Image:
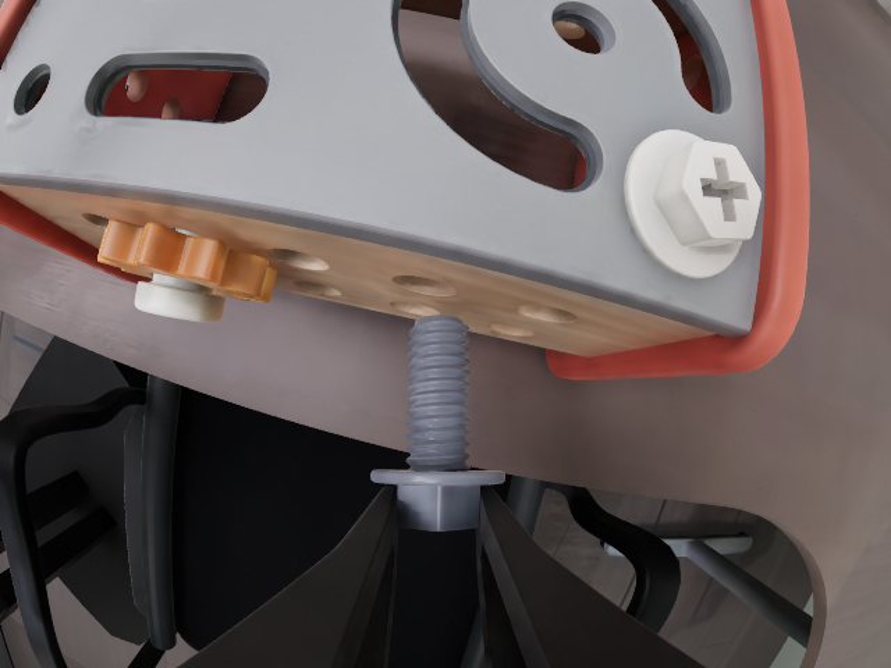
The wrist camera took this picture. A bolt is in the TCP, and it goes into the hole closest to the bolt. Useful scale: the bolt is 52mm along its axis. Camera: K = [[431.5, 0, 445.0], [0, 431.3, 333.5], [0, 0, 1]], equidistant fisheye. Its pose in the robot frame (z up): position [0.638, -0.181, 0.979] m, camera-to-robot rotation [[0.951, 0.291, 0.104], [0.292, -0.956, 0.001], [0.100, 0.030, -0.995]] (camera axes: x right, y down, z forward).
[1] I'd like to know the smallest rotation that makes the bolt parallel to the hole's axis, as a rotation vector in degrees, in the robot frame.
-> [10, -1, -9]
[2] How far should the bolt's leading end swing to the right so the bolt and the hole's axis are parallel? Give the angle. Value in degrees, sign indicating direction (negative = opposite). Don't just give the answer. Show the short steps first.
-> Leading end at x=441, y=322
50 mm back along its center line: x=439, y=516
If it were straight, that would be at x=404, y=507
The difference has a component of 33.8 px to the right
At about 3.94 px/mm, that's 33.8 / 3.94 = 8.6 mm
Its tail end leans asin(8.6 / 50) = 10° that way, so its leading end points to the left
Answer: 10
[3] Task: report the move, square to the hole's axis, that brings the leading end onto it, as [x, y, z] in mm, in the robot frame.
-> [-6.5, -0.4, 0.8]
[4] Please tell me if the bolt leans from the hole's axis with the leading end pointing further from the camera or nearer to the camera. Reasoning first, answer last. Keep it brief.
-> If it were straight, the bolt would be seen about 80° from end-on
It's seen about 71° from end-on
Its tail end leans 80 - 71 = 9° nearer to the camera, so its leading end points further from the camera
Answer: further
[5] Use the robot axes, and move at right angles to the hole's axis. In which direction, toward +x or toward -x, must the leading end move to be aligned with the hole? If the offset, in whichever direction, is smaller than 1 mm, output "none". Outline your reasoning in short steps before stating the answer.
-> Move to the right ≈ -6.4 mm, along [0.99, 0.09, 0.06]
Move further from the camera ≈ -1.2 mm, along [0.07, -0.15, -0.99]
x: -6.4 × 0.99 + -1.2 × 0.07 = -6.4 mm
Answer: -x
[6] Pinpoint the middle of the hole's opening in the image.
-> x=424, y=286
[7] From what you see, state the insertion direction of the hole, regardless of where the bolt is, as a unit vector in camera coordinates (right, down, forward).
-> [0.19, -0.97, 0.15]
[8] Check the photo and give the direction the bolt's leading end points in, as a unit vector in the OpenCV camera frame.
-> [0.01, -0.95, 0.30]
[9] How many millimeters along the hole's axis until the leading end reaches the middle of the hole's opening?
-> 8.5 mm
